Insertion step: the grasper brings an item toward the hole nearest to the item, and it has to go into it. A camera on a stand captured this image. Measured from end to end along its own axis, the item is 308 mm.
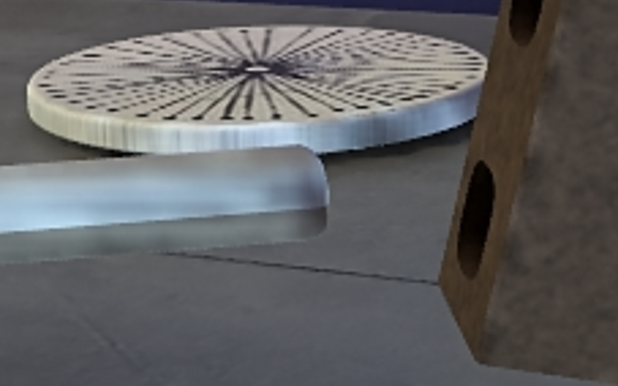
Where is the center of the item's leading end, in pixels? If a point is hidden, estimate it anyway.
(319, 190)

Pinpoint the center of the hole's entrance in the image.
(475, 220)

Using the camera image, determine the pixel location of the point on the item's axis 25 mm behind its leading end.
(79, 215)

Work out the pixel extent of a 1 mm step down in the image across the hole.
9.9

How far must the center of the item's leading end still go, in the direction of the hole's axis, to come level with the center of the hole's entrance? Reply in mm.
15.6 mm

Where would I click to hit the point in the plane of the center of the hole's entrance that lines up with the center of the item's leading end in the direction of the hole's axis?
(464, 213)

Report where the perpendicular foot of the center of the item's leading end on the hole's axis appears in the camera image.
(325, 196)

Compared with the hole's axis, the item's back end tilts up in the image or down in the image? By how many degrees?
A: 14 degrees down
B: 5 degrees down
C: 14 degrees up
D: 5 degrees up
A

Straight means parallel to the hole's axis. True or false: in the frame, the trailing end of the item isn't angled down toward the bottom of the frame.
False

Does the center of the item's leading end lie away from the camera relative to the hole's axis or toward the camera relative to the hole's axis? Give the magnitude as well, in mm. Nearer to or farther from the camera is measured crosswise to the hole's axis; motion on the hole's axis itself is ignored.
Away, 5.4 mm

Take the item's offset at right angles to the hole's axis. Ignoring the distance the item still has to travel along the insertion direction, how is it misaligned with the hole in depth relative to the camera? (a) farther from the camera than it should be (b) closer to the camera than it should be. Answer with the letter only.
a
